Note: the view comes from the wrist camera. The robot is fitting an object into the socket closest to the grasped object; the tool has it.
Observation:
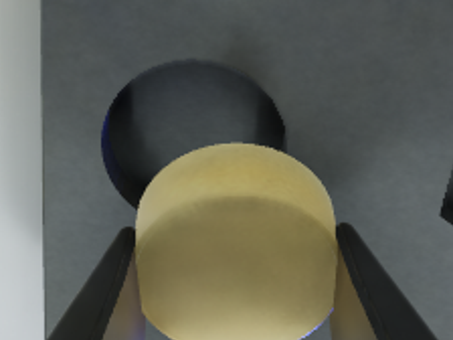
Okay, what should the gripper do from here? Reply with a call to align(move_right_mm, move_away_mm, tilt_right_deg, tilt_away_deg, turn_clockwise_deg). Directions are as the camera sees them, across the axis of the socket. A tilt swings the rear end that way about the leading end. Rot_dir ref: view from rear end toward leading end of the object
align(-8.0, -5.5, -2, -7, 0)
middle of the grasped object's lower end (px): (234, 226)
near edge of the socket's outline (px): (198, 59)
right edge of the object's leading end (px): (332, 231)
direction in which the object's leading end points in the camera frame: [0.04, -0.58, 0.82]
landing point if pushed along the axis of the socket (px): (235, 180)
